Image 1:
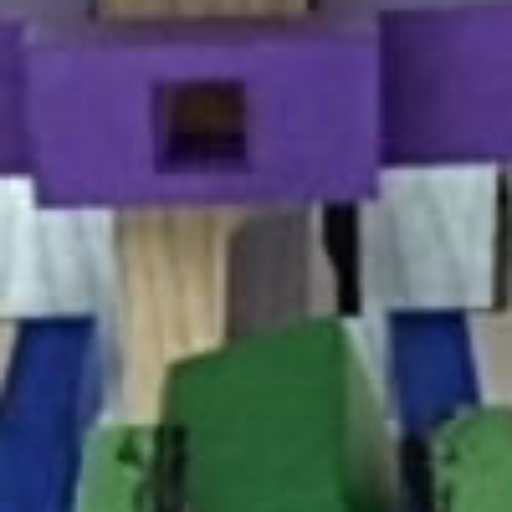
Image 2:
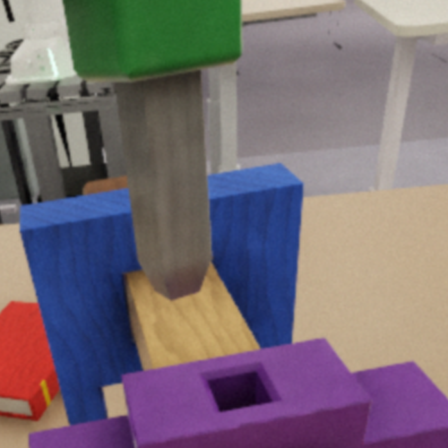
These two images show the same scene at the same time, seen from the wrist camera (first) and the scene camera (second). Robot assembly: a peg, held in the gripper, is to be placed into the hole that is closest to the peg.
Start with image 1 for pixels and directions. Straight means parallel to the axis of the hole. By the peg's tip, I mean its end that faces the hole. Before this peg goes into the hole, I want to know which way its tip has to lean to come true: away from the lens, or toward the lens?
Away from the lens
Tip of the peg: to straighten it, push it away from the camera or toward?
Away
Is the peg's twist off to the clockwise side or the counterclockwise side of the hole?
counterclockwise
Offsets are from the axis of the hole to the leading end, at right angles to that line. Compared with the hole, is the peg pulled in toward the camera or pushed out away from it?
Pushed out
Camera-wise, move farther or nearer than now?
Nearer
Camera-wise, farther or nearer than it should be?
Farther
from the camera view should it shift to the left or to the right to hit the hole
to the left
